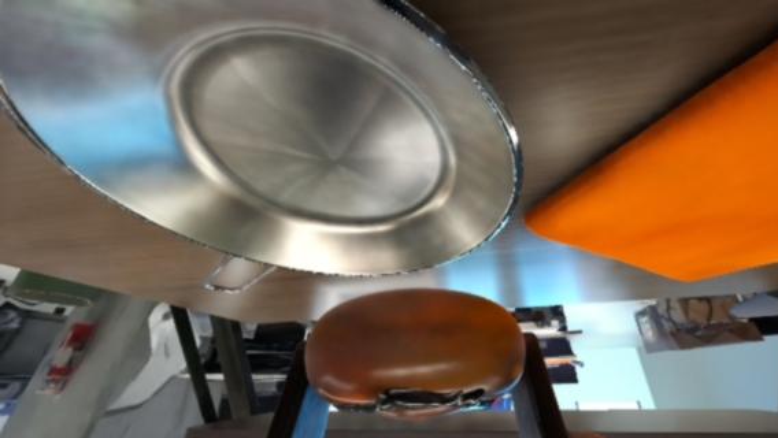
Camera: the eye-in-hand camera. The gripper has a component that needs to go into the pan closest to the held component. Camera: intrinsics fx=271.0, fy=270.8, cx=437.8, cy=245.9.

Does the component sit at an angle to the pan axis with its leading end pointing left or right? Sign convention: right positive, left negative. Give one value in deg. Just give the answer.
0.3
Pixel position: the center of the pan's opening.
[324, 209]
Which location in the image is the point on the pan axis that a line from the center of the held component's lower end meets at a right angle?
[304, 309]
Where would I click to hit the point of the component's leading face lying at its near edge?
[438, 283]
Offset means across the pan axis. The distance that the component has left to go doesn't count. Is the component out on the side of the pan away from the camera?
Yes
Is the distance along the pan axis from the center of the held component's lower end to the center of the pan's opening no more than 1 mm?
No
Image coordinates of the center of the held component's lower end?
[418, 316]
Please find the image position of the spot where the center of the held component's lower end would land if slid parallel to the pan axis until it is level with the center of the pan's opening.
[419, 227]
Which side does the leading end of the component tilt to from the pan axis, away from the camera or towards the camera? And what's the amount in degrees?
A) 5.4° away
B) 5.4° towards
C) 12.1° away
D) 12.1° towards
A
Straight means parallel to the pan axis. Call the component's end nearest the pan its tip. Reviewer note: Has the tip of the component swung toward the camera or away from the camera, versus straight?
The tip has swung 5.4° away from the camera.
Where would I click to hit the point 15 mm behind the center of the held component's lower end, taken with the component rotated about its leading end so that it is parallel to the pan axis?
[417, 364]
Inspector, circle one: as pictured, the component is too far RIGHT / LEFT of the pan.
Right
